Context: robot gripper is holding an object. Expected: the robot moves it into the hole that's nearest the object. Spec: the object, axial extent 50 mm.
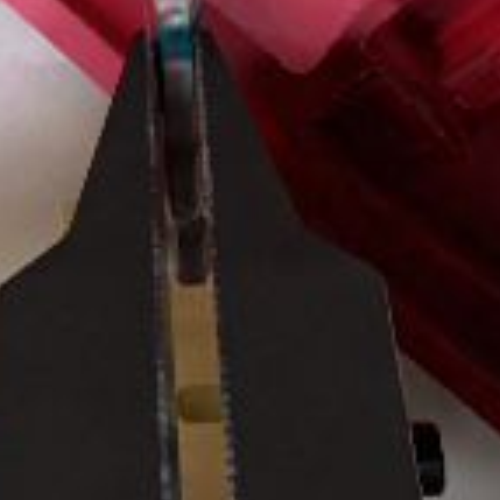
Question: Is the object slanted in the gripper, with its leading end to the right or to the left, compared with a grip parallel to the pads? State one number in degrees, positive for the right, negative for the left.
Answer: -1

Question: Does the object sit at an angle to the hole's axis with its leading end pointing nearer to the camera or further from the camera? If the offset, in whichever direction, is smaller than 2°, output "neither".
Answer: further

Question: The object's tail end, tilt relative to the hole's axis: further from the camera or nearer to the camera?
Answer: nearer

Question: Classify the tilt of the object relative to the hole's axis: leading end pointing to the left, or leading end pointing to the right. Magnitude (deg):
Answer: left, 1°

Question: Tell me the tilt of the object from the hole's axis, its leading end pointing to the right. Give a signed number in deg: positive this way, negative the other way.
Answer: -1
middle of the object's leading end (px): (191, 271)
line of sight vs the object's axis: 40°
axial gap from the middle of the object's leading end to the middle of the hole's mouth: 18.0 mm
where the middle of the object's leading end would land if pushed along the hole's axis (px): (202, 406)
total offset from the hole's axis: 0.5 mm
